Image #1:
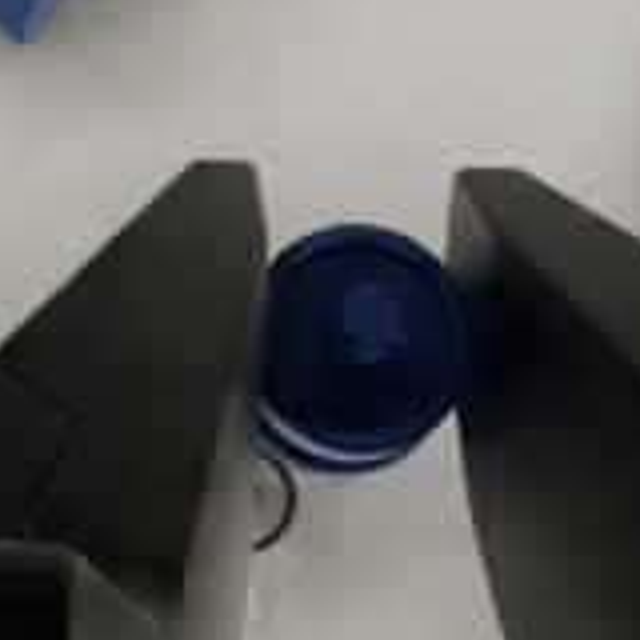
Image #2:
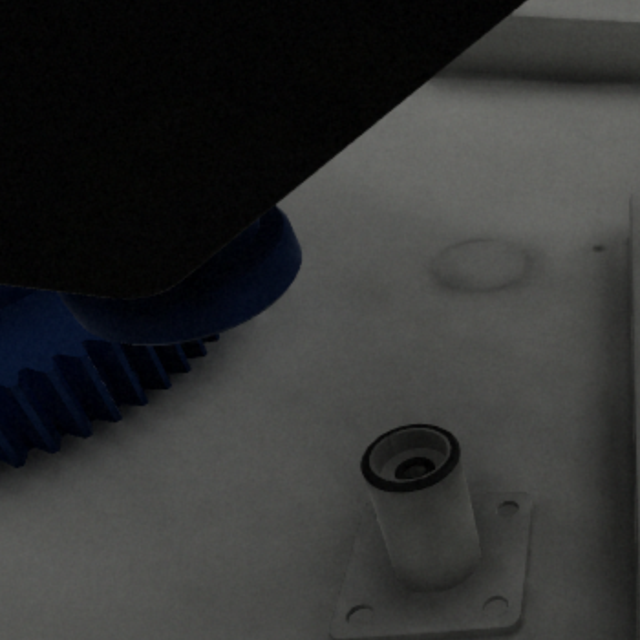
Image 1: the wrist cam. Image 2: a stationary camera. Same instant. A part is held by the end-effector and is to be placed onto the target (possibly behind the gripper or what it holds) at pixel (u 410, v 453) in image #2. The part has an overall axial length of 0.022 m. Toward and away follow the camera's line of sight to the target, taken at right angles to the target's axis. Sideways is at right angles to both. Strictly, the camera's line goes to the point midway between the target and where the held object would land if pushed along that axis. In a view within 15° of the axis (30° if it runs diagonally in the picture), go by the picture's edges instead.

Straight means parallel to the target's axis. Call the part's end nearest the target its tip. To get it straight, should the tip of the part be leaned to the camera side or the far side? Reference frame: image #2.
Lean it 2° to the camera side.

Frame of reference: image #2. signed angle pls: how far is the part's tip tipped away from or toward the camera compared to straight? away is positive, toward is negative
+2°

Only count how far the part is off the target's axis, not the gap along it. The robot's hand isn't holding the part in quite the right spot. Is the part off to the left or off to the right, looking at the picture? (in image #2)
It's off to the left.

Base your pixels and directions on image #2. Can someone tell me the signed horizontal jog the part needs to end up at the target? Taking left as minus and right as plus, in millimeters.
+10.4 mm

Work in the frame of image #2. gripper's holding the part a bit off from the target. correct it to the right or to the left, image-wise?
to the right

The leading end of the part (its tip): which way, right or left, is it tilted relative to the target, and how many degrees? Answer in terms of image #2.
Right, 5°

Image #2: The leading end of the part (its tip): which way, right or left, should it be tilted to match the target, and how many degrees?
Left, 5°

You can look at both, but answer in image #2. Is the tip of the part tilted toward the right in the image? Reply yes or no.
yes
